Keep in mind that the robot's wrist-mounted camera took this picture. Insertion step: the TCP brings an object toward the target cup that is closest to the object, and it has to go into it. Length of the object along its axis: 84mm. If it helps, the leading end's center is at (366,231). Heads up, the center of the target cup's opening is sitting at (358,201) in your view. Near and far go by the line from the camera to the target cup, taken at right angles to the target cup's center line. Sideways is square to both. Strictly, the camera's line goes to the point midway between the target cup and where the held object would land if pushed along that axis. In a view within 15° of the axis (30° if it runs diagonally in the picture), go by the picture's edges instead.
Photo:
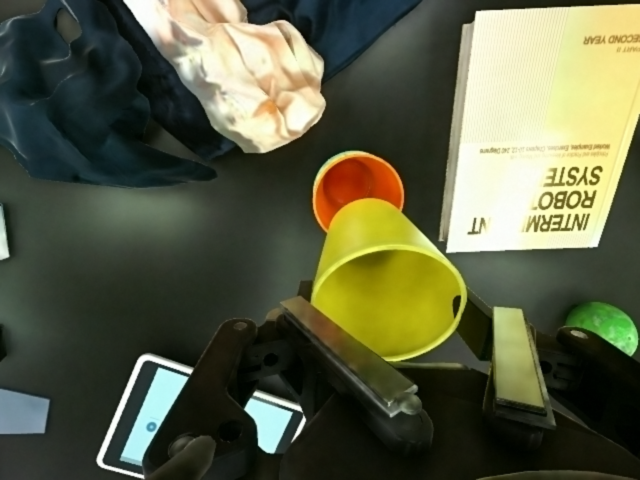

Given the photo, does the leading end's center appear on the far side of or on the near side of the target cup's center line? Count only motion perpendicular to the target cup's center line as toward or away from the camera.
far side

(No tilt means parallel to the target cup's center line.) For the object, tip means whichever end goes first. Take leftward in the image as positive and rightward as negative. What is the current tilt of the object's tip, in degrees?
-7°

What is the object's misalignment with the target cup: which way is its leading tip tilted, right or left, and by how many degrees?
Right, 7 degrees

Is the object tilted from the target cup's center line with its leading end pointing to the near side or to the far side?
near side

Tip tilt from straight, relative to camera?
8° toward the camera.

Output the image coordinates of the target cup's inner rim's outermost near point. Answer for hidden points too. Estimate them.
(337,162)

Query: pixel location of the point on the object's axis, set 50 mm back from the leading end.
(376,271)

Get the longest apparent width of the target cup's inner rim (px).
88 px

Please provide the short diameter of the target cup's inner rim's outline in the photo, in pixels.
83 px

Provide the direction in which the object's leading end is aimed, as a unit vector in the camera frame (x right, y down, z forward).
[0.02, -0.50, 0.86]

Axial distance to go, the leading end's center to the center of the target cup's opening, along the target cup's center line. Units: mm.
Hard to tell at this size: roughly 20 to 47 mm. A closer look would settle it.

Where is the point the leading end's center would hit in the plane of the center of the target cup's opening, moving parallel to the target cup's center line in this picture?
(359,217)
